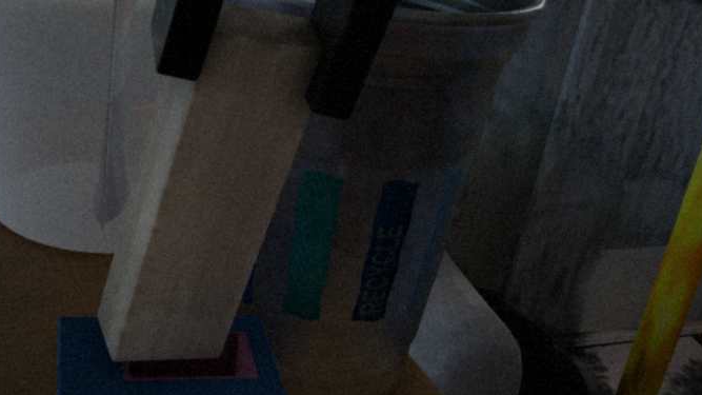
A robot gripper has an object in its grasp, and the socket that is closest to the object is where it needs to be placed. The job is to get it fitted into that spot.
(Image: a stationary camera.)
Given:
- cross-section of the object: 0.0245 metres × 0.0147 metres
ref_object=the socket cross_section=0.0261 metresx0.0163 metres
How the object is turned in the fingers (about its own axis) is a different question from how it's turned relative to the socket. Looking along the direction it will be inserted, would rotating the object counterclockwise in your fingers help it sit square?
No

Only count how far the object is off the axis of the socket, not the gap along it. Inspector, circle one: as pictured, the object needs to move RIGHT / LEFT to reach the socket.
Right

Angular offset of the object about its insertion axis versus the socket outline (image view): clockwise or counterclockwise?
counterclockwise

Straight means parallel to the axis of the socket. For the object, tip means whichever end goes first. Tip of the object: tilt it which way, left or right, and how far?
10° to the right

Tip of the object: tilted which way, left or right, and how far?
10° to the left

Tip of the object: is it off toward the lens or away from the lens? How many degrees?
Away from the lens, 6°
